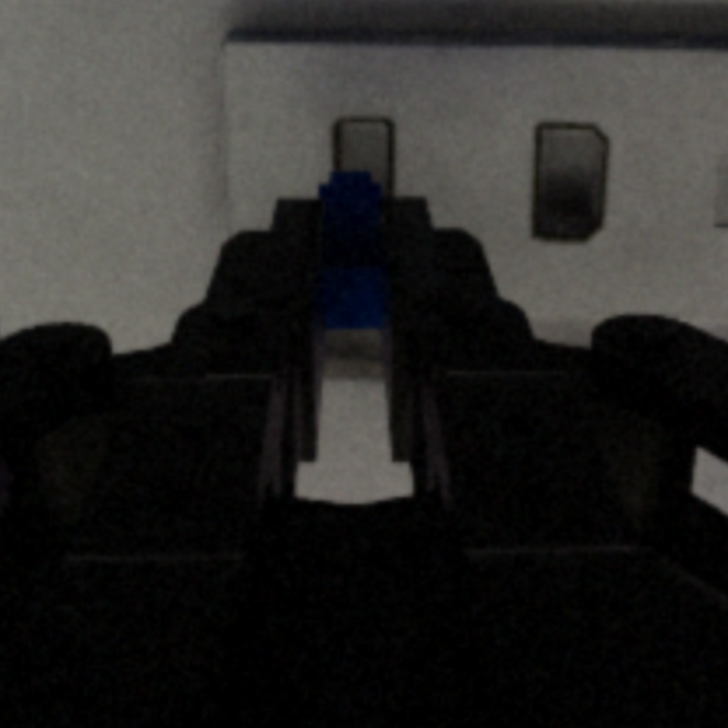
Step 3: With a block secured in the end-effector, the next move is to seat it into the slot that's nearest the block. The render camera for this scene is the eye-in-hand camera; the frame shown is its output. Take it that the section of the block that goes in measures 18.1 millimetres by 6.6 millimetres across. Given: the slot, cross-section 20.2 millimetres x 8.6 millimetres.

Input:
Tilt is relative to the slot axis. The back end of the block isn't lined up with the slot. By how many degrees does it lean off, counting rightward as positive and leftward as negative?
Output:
+6°
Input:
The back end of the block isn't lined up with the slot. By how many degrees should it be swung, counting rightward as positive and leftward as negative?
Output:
-6°
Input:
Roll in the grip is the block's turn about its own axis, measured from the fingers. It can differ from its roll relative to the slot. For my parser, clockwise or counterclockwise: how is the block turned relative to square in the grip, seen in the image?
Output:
counterclockwise
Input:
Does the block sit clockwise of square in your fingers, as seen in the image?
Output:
No
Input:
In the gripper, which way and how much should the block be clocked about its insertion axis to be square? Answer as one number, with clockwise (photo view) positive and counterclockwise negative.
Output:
3°
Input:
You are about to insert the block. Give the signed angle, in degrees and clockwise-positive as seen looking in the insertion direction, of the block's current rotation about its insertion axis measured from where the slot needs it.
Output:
-3°
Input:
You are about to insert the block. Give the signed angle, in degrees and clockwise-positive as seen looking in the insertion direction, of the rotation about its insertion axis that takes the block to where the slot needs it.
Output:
+3°
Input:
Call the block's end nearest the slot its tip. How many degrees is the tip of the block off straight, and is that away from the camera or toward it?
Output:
3°, toward the camera
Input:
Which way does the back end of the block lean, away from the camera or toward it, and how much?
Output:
Away from the camera, 3 degrees.
